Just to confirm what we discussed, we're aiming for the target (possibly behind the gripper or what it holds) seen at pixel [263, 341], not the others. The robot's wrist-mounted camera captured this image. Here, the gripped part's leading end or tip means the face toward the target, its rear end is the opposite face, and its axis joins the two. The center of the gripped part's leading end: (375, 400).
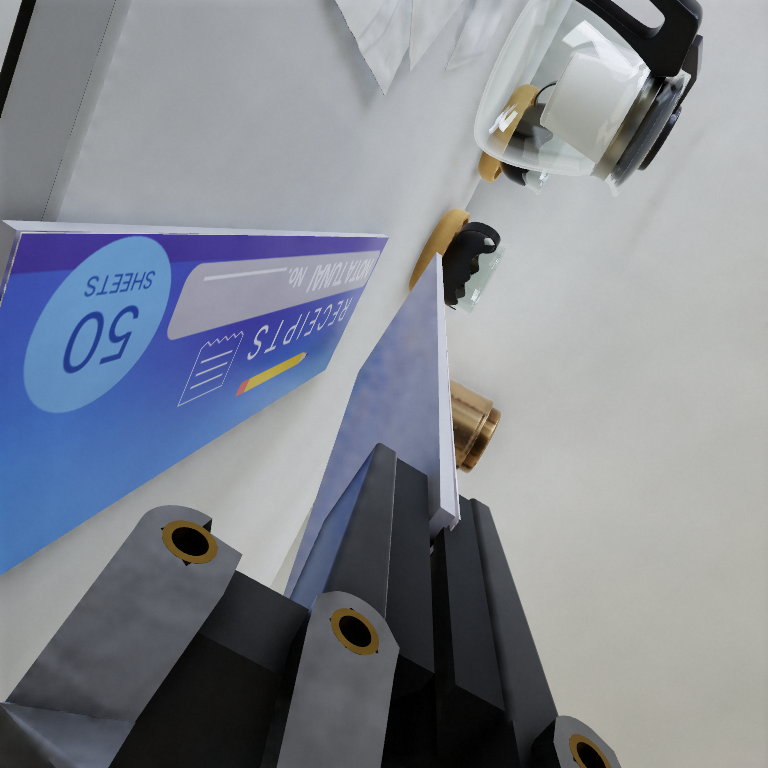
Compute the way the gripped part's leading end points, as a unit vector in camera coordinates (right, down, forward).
[-0.85, -0.52, -0.13]
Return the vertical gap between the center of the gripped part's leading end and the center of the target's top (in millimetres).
50.8
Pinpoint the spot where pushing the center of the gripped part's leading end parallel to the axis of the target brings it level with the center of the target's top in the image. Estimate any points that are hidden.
(271, 342)
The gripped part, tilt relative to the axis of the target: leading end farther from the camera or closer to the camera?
Closer
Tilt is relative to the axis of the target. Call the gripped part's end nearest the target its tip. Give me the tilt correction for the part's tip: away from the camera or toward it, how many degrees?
Away from the camera, 13.0°
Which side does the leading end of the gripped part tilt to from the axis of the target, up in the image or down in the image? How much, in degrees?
2.0° up
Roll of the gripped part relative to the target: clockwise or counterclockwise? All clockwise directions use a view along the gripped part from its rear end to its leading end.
Counterclockwise
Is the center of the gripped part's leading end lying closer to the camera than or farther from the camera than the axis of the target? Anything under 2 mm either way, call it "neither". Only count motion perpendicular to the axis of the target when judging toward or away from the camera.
Farther
